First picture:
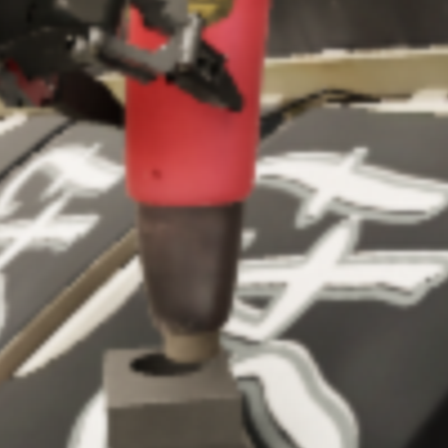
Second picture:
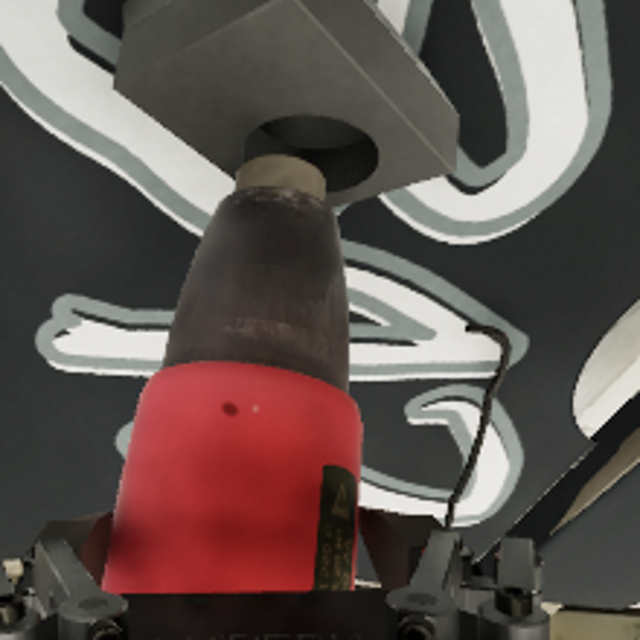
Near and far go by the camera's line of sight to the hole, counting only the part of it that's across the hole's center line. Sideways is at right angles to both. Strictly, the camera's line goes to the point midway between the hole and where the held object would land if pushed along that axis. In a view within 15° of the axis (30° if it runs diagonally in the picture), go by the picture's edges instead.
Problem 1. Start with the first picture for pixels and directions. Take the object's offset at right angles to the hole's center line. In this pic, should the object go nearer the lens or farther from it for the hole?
Nearer

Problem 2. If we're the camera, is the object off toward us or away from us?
away from us

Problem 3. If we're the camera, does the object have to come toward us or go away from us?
toward us

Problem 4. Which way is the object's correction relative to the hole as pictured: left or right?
Left
